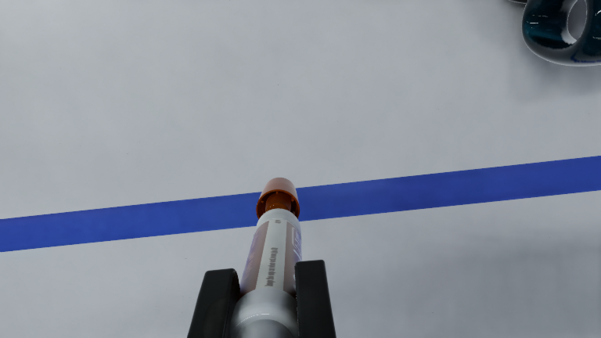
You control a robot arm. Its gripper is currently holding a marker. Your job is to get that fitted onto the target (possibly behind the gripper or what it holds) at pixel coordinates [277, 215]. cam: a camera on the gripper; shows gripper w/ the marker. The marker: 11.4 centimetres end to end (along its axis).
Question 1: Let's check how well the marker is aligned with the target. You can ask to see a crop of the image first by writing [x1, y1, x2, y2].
[240, 190, 340, 290]
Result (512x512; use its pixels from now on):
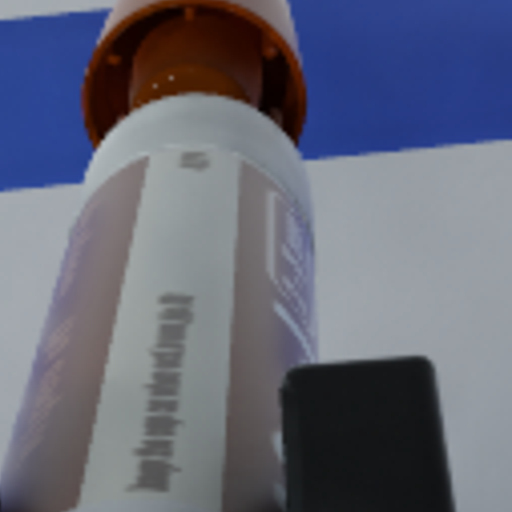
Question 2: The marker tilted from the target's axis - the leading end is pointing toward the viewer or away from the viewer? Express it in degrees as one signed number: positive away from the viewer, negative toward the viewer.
8
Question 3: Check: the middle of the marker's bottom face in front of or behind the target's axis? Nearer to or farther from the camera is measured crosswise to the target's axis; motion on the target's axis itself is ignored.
Behind
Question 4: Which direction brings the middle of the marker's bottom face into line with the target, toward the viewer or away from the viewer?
Toward
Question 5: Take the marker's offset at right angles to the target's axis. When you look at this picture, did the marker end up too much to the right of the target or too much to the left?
right
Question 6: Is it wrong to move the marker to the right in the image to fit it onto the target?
Yes
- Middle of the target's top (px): (191, 127)
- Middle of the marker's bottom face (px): (197, 203)
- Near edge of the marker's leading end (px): (210, 93)
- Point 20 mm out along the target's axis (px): (178, 230)
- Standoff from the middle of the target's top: 6 mm
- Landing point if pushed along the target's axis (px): (200, 172)
